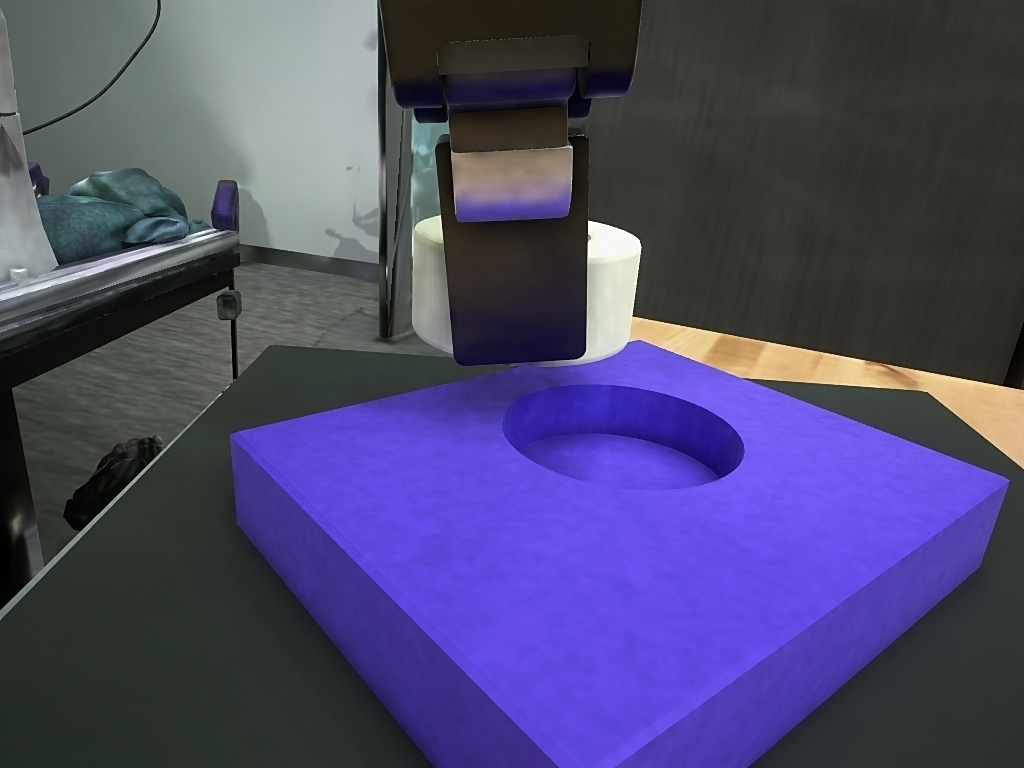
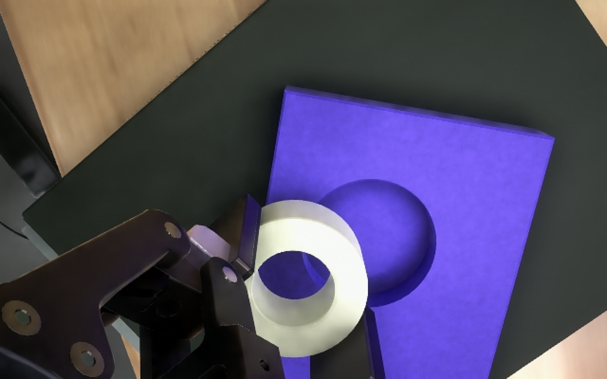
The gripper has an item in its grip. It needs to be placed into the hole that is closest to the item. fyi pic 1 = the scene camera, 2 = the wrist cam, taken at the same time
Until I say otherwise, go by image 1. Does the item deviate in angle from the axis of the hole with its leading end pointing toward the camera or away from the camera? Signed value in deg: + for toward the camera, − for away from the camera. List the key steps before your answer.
If it were straight, the item would be seen about 72° from end-on
It's seen about 72° from end-on
Its tail end leans 72 - 72 = 0°
Final answer: 0

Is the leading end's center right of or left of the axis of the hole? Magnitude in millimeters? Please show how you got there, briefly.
Leading end at (520, 329), hole at (621, 429)
Gap along the axis ≈ 14.0 mm
Pushed straight in, it lands at (516, 393)
Its miss has a component of 107.8 px left
Scale that way ≈ 4.99 px/mm
Offset = 107.8 / 4.99 = 21.6 mm
Final answer: Left, 21.6 mm

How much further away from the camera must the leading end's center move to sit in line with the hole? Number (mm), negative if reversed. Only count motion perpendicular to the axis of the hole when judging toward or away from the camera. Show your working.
Image 1: leading end at (520, 329), hole at (621, 429)
Image 2: leading end at (294, 264), hole at (368, 245)
Let g be the gap along the axis, d the offset away from image 1's camera, and s the offset to the right in image 1
s ≈ -21.6 mm
In image 1 it looks 17.3 mm out along the axis: 0.91 g + 0.41 d + 0.03 s = 17.3
In image 2 it looks 0.3 mm out along the axis: 0.35 g - 0.89 d - 0.31 s = 0.3
Solving: g = 14.0 mm, d = 12.7 mm
Final answer: -12.7
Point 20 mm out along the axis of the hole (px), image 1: (634, 330)
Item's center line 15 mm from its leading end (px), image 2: (293, 283)
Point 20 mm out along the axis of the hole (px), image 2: (374, 266)
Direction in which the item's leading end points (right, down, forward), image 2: [0.01, -0.25, 0.97]
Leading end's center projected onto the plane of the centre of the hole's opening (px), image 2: (295, 249)

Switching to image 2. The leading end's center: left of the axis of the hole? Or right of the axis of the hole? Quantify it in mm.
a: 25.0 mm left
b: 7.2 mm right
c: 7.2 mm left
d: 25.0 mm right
a
